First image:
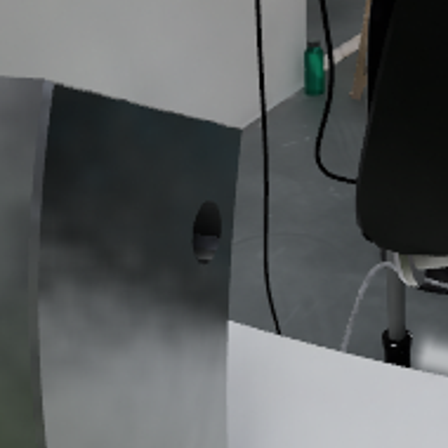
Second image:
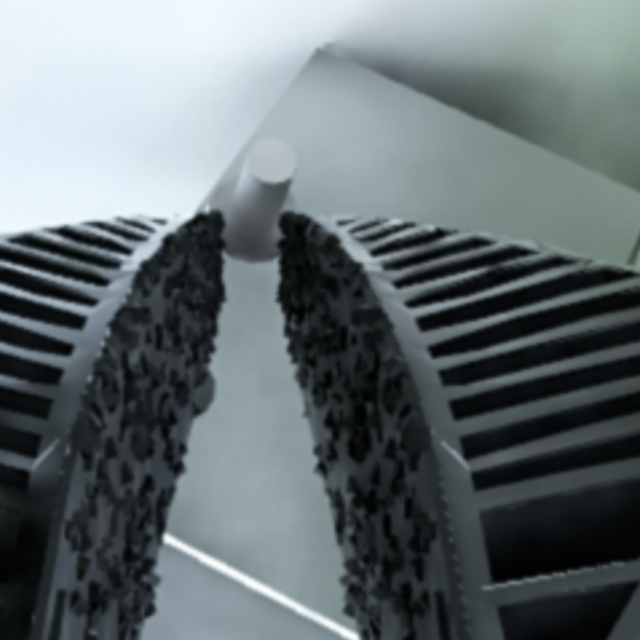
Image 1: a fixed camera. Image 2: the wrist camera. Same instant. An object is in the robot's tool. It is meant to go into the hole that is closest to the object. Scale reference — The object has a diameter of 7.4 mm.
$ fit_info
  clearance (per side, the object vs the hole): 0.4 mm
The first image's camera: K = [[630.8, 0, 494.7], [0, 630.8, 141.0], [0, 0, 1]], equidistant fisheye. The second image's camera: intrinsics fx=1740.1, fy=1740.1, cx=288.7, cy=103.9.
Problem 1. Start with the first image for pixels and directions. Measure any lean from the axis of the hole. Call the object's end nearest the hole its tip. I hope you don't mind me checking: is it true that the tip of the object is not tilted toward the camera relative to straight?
Yes

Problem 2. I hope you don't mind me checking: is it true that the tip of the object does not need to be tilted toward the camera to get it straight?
No

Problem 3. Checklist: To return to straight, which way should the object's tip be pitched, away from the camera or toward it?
The tip should be pitched 8° toward the camera.

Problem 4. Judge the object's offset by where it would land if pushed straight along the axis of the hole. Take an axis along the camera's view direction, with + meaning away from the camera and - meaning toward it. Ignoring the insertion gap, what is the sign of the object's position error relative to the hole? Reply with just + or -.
-

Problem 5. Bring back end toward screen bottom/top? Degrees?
Toward screen bottom, 12°

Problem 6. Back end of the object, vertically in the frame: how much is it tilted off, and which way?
12°, up

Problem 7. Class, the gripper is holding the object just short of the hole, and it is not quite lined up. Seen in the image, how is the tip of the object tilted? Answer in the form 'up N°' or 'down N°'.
down 12°
